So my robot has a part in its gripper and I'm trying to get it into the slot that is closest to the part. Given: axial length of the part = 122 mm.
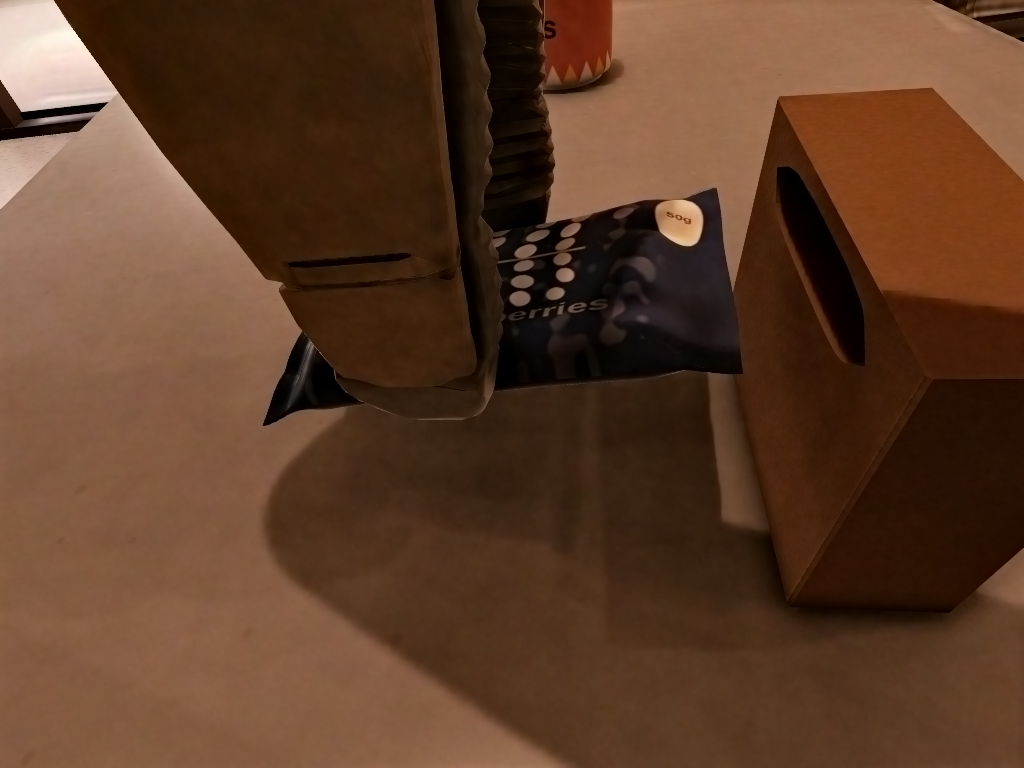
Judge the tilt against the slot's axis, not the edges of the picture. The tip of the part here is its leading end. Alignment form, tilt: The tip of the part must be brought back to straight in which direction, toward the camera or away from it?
The tip must be brought back 11° away from the camera.
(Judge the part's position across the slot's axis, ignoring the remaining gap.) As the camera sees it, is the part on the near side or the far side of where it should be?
the far side
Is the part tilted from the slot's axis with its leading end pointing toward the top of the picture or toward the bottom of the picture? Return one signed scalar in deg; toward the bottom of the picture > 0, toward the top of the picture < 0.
-7
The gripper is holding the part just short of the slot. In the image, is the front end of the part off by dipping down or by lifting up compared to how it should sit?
up
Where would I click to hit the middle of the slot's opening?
x=812, y=251
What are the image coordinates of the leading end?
x=730, y=265
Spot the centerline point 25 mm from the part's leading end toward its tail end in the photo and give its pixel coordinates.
x=619, y=281
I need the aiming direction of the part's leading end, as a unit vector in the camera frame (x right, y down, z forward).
[0.94, -0.09, -0.33]
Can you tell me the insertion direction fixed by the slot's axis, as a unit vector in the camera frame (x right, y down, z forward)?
[0.99, 0.00, -0.12]
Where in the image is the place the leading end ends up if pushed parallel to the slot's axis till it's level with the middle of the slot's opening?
x=800, y=263
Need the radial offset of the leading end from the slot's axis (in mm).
7.2
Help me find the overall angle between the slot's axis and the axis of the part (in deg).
13
